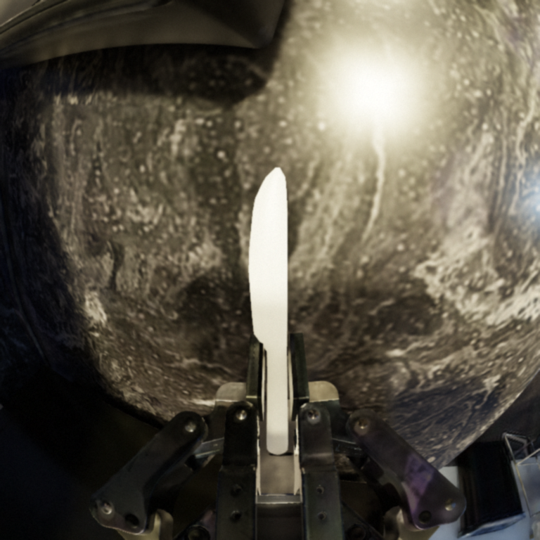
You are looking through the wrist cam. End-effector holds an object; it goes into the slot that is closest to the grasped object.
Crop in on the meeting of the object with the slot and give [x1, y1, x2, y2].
[230, 380, 330, 480]
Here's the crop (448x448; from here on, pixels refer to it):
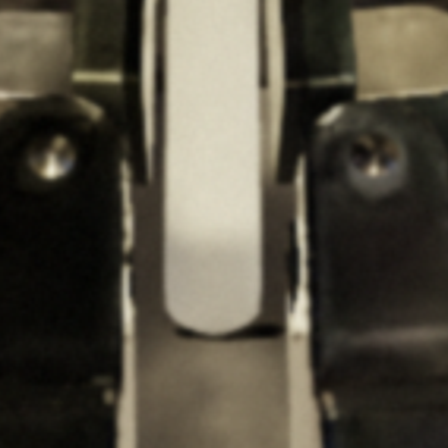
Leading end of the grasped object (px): (213, 330)
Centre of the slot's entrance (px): (229, 332)
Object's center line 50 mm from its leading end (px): (203, 79)
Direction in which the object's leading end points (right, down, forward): [0.04, 0.96, 0.26]
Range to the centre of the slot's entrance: 18.2 cm
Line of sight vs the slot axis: 25°
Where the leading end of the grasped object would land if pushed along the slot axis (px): (214, 332)
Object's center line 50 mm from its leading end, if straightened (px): (176, 141)
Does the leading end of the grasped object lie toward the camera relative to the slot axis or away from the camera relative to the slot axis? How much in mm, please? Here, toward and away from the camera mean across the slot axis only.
Away, 0.5 mm
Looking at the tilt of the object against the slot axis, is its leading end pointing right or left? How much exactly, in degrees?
Left, 5°
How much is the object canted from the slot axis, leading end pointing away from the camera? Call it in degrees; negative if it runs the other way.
-10
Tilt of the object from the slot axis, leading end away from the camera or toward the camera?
Toward
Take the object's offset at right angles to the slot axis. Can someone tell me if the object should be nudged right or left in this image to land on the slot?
It should be nudged right.
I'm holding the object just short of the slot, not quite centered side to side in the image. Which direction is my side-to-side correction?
Rightward.
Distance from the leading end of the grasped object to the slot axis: 2.2 mm
